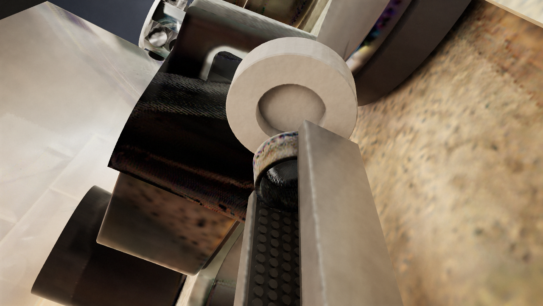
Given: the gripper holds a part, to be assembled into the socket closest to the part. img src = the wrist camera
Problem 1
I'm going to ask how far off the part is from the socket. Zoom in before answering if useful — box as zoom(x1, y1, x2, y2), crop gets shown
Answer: zoom(190, 20, 370, 200)
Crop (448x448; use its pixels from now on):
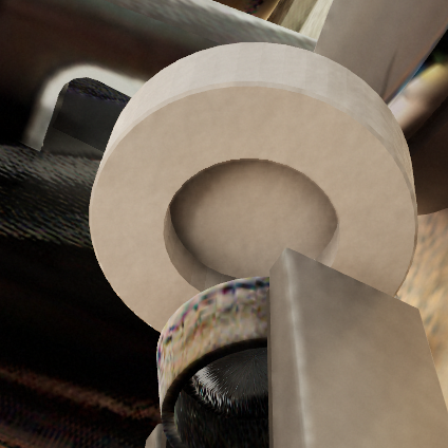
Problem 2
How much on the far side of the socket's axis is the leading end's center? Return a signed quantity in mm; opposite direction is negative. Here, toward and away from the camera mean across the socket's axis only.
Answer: 0.3
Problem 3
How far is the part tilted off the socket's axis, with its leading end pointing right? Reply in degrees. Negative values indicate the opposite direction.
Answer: -11
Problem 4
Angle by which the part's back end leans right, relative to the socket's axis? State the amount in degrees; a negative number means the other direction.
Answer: 11
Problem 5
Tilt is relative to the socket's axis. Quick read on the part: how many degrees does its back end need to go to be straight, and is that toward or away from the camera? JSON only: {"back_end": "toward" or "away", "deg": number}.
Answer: {"back_end": "toward", "deg": 5}
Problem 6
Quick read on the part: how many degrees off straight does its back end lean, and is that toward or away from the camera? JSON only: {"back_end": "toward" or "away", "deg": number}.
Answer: {"back_end": "away", "deg": 5}
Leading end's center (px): (253, 345)
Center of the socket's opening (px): (250, 236)
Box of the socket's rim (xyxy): [163, 158, 339, 306]
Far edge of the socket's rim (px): (243, 306)
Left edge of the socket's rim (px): (162, 227)
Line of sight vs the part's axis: 45°
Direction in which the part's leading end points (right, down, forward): [-0.08, -0.69, 0.72]
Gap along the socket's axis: 29.0 mm
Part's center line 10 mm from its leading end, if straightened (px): (248, 389)
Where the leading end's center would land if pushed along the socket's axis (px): (263, 239)
